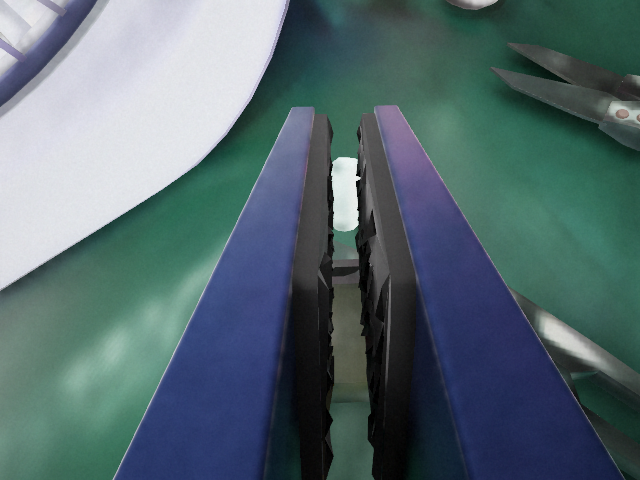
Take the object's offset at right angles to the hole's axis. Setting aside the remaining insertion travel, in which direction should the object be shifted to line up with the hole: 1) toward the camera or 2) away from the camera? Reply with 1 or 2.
1
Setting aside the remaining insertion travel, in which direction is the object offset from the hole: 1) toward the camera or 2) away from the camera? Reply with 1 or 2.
2
